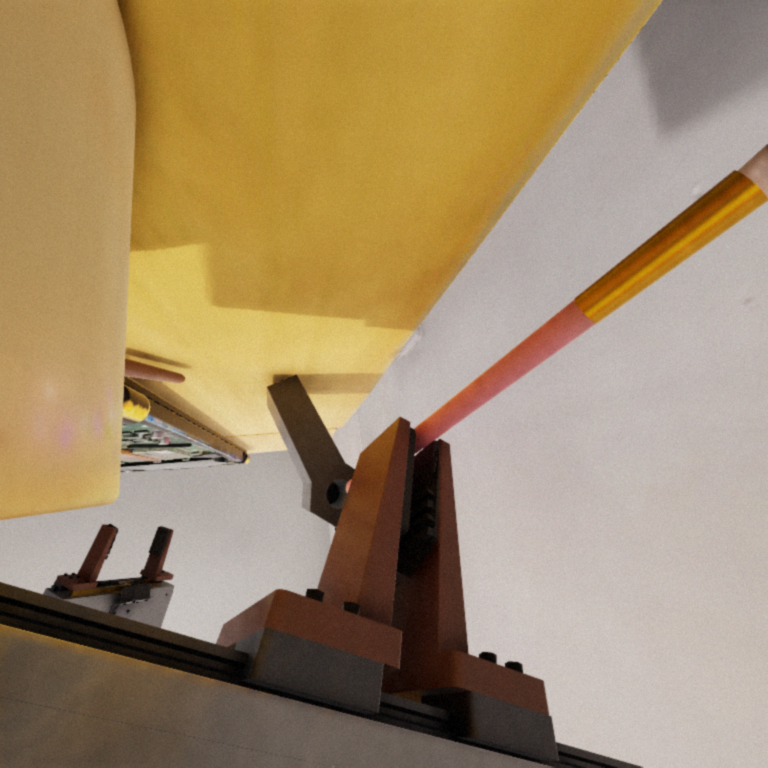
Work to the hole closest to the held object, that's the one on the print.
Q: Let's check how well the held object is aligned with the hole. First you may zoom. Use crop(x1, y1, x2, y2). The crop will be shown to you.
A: crop(300, 440, 400, 540)
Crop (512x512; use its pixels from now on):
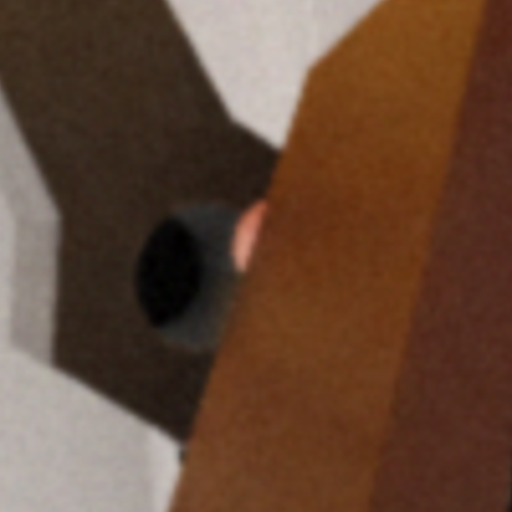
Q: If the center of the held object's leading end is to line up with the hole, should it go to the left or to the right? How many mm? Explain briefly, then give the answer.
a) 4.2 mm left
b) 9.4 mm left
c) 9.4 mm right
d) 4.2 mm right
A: Leading end at [258, 257], hole at [204, 275]
Gap along the axis ≈ 1.5 mm
Pushed straight in, it lands at [254, 257]
Its miss has a component of 49.2 px to the right
Scale that way ≈ 11.82 px/mm
Offset = 49.2 / 11.82 = 4.2 mm
=> a
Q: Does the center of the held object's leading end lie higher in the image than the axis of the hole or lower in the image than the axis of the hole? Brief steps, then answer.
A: Leading end at [258, 257], hole at [204, 275]
Gap along the axis ≈ 1.5 mm
Pushed straight in, it lands at [254, 257]
Its miss has a component of 18.3 px toward the top of the picture
Scale that way ≈ 12.52 px/mm
Offset = 18.3 / 12.52 = 1.5 mm
=> higher
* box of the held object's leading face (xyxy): [225, 221, 290, 293]
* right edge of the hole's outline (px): [273, 275]
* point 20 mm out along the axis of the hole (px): [255, 279]
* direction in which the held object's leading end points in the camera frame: [-0.54, 0.55, 0.64]
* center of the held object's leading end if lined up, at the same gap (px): [208, 275]
